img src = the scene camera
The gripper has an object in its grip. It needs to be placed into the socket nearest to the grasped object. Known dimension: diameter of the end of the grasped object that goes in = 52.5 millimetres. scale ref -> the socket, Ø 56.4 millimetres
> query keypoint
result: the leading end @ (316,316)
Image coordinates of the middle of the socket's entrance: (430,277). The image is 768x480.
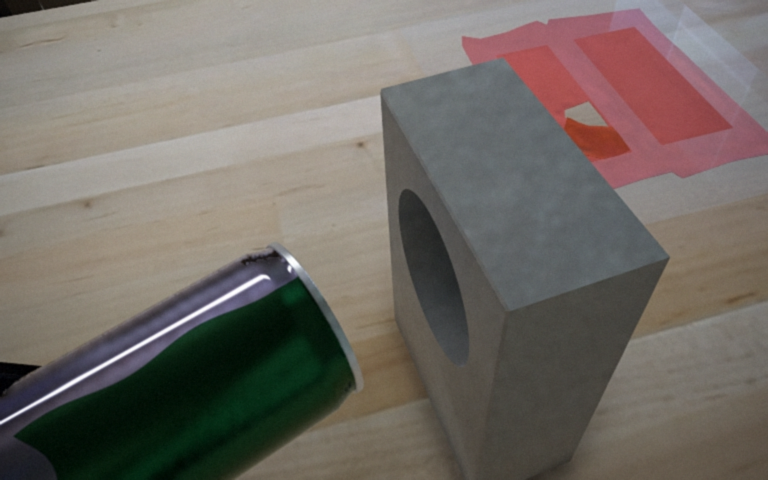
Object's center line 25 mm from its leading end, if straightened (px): (233,342)
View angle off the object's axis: 81 degrees
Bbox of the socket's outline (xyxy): [398, 189, 469, 367]
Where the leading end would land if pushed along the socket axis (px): (431,279)
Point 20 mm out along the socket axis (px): (368,297)
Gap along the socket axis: 36.5 mm
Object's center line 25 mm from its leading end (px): (241,362)
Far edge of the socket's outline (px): (412,283)
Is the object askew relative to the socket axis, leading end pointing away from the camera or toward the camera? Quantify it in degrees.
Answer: 7 degrees away
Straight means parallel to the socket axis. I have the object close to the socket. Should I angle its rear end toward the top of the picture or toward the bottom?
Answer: Top
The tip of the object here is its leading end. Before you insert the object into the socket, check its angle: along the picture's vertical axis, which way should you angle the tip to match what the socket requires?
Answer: Down
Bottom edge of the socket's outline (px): (459,366)
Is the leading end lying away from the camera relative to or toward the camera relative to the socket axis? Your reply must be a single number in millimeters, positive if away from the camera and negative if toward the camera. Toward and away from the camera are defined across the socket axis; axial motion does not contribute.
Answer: 0.1
